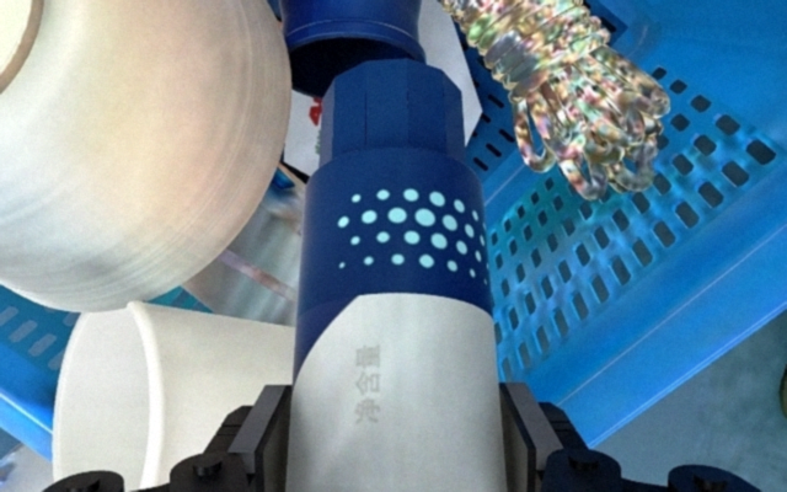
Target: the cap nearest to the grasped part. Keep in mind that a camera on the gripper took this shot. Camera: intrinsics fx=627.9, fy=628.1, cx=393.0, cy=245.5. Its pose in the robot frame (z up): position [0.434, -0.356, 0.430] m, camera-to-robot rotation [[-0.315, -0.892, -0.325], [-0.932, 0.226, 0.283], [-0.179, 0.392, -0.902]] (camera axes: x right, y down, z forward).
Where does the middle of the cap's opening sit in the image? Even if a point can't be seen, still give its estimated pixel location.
(350, 72)

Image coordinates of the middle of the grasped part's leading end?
(392, 106)

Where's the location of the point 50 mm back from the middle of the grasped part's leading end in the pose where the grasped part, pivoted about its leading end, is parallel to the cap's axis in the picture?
(395, 273)

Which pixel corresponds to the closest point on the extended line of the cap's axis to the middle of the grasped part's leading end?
(350, 118)

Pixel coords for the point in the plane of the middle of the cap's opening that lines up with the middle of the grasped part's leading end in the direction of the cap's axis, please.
(392, 58)

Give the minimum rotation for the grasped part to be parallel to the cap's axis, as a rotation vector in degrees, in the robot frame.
[-4, -15, -3]

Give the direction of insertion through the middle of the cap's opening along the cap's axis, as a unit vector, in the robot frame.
[0.82, -0.16, -0.55]

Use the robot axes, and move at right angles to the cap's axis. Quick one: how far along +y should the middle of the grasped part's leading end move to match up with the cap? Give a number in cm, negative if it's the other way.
1.5

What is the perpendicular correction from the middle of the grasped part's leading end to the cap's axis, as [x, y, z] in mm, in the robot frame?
[-0.1, 14.9, -4.3]

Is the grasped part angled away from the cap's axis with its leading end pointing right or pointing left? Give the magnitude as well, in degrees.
Right, 1°

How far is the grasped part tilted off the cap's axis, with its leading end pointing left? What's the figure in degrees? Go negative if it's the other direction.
-1

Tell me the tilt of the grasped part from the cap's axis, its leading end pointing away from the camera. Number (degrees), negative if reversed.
15

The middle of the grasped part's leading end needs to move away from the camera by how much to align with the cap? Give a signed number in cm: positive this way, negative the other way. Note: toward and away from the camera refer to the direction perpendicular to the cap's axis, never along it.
0.9

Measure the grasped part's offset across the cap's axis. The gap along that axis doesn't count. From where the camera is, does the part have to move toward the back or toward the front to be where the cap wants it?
back
